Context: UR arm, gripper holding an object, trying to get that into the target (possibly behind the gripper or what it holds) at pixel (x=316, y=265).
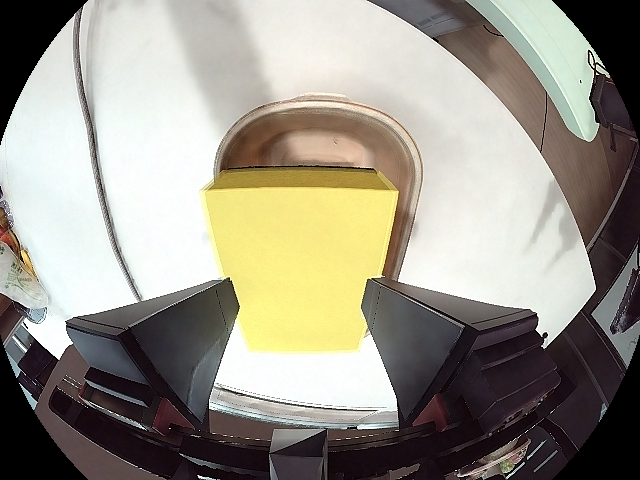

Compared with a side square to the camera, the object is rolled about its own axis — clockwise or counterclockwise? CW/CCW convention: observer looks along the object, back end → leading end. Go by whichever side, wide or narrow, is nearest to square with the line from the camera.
Counterclockwise
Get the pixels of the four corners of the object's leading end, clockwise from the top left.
(227, 166), (377, 166), (353, 313), (255, 313)
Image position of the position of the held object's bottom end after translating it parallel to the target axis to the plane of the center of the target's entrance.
(303, 249)
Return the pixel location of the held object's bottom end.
(302, 256)
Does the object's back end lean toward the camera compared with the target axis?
No
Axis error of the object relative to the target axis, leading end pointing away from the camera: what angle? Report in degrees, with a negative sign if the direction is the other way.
-2
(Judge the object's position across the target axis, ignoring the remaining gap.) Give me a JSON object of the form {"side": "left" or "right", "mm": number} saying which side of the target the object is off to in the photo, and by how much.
{"side": "left", "mm": 8.2}
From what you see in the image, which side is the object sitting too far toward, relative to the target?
The left
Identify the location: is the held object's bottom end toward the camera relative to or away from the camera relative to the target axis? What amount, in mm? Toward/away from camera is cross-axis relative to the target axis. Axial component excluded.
Toward, 11.8 mm
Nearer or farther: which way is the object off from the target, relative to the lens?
Nearer
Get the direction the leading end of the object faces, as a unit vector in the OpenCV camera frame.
[-0.04, -0.54, 0.84]
